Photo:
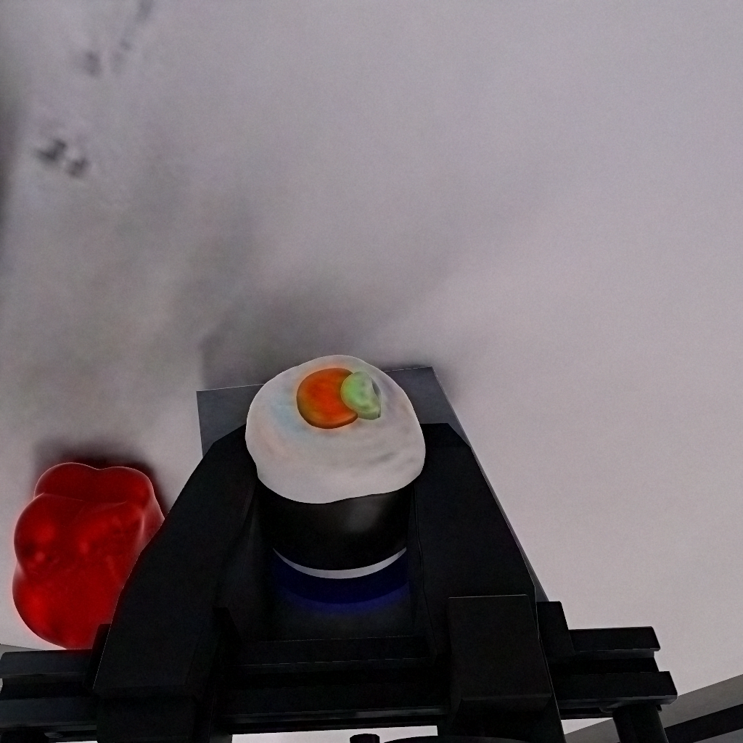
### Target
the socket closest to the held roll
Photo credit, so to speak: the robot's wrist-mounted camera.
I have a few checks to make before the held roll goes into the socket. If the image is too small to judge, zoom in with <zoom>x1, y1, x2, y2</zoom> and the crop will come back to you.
<zoom>190, 400, 510, 720</zoom>
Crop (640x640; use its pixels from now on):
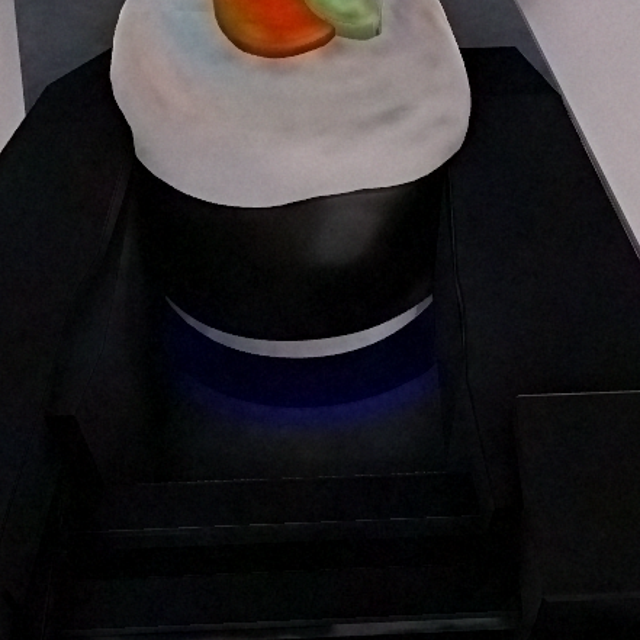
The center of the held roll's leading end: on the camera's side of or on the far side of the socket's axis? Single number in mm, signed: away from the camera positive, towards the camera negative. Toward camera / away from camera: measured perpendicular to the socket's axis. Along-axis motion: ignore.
2
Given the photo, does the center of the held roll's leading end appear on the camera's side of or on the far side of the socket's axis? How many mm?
far side, 2 mm
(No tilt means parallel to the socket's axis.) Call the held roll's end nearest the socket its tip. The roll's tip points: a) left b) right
b
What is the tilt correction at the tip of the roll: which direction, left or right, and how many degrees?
Left, 7.6°
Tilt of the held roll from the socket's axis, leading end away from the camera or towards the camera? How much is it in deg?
towards, 0.8 degrees
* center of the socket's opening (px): (302, 256)
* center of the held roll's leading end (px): (302, 228)
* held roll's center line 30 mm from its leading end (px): (293, 46)
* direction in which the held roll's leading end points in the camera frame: [-0.01, 0.74, 0.67]
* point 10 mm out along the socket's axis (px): (311, 206)
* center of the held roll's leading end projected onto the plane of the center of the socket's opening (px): (300, 240)
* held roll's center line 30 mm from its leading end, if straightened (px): (334, 55)
